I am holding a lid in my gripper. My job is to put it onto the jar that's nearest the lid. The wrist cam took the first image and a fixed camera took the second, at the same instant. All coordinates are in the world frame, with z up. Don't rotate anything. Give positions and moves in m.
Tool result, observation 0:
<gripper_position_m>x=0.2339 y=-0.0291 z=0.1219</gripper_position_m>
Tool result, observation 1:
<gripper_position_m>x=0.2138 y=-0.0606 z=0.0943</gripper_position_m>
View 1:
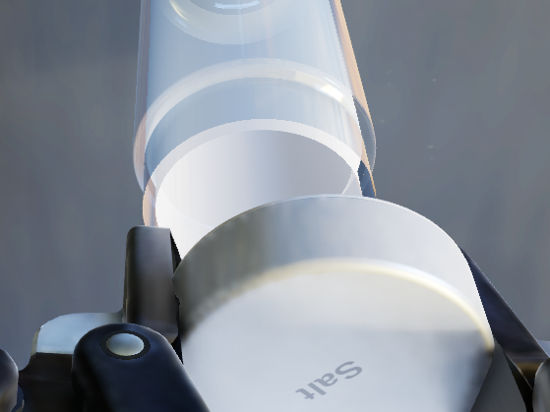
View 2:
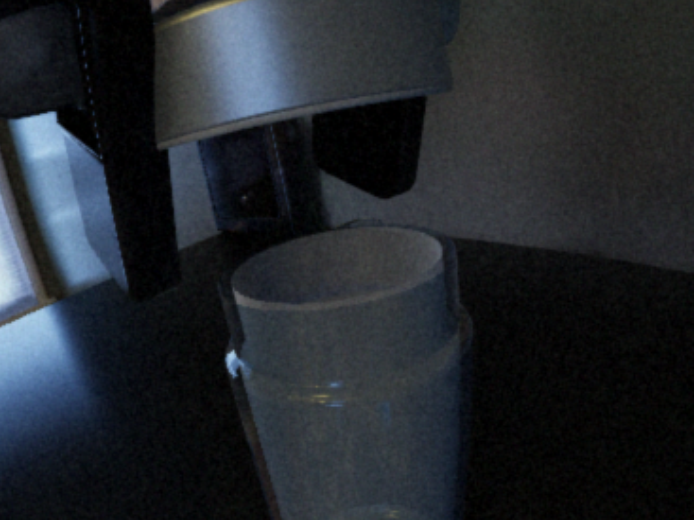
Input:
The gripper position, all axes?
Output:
x=0.2138 y=-0.0606 z=0.0943
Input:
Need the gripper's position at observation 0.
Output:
x=0.2339 y=-0.0291 z=0.1219
